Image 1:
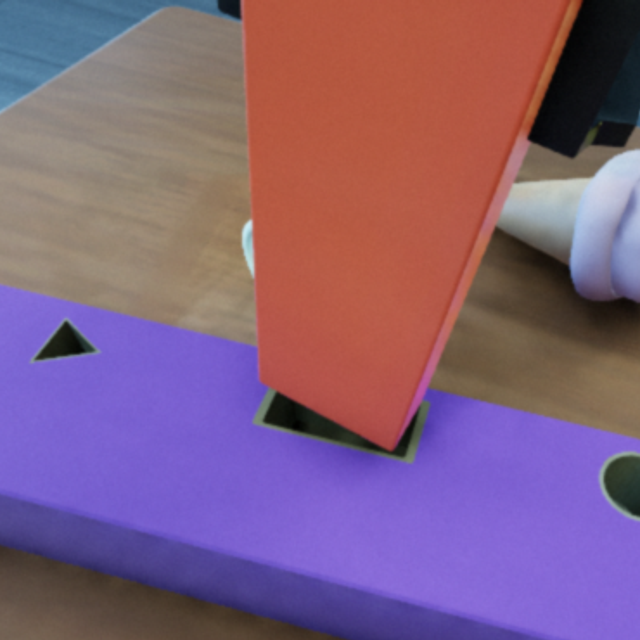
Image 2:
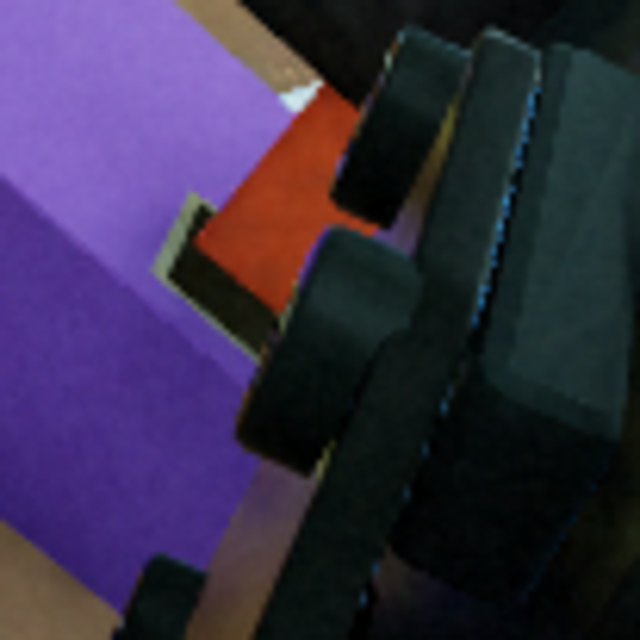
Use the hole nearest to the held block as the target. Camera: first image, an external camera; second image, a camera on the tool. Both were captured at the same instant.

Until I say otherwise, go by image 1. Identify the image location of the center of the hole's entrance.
(343, 412)
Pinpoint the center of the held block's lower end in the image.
(341, 393)
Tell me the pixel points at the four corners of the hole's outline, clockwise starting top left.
(286, 370), (421, 403), (404, 458), (261, 422)
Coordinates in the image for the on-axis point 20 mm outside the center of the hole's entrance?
(340, 337)
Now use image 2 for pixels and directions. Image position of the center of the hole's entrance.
(282, 323)
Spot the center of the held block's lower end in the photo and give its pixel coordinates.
(317, 301)
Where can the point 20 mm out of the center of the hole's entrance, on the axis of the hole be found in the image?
(409, 224)
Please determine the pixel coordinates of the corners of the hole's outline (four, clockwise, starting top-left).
(201, 201), (389, 365), (366, 450), (165, 277)
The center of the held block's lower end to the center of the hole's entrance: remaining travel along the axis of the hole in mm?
5 mm
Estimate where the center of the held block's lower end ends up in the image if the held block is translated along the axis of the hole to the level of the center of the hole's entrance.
(284, 327)
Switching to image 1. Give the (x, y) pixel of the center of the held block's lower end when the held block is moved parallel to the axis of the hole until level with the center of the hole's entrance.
(342, 410)
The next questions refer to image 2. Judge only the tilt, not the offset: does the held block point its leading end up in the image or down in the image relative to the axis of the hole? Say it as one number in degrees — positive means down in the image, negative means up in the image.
9
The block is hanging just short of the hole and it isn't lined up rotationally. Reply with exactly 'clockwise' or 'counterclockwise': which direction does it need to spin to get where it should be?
counterclockwise
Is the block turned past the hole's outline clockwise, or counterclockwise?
clockwise
